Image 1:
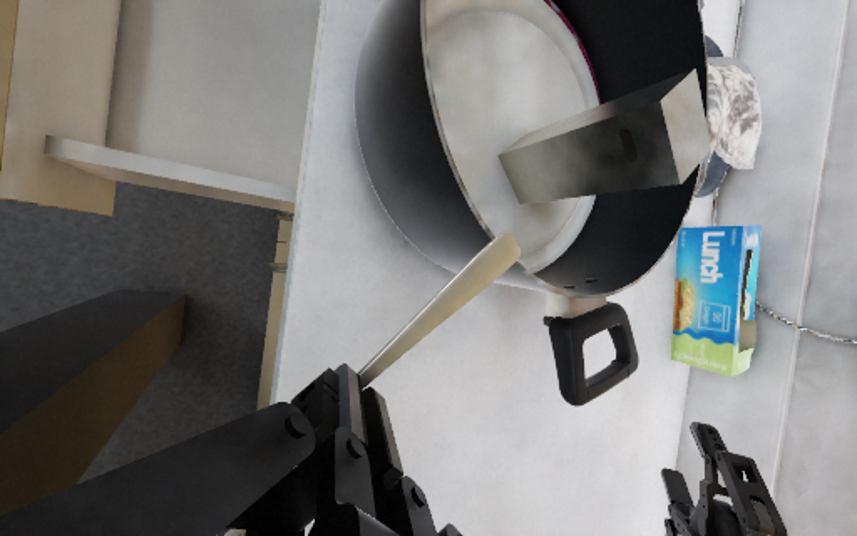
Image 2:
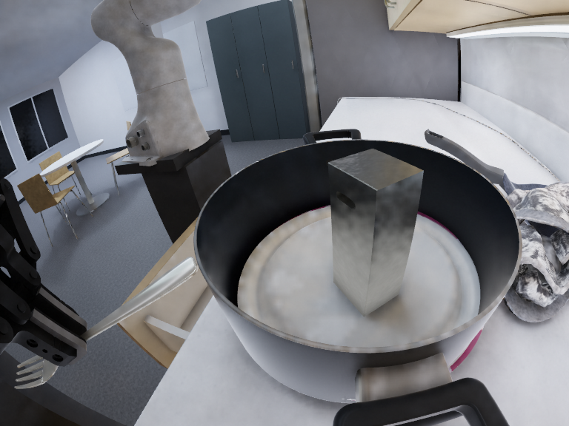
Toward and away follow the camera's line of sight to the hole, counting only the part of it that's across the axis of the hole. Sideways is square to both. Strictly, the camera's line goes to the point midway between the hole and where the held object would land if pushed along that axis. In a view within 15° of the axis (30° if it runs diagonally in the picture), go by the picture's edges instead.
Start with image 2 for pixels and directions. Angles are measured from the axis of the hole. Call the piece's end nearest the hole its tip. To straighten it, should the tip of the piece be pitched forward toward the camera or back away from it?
The tip should be pitched back away from the camera.
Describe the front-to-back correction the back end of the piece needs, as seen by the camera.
Leaning toward the camera
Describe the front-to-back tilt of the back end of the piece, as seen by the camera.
Leaning away from the camera
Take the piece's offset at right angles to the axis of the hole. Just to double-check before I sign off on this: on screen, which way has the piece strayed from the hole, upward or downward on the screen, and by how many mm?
Downward, 1 mm
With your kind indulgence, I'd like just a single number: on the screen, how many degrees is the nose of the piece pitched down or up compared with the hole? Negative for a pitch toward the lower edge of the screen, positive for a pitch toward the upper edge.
+12°
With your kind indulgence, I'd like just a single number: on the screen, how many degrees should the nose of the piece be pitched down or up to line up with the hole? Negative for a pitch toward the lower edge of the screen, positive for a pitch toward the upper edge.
-12°
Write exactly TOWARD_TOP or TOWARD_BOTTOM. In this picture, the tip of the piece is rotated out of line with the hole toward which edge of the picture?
TOWARD_TOP
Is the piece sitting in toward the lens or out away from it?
out
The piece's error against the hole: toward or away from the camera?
Away
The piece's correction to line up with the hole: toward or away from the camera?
Toward
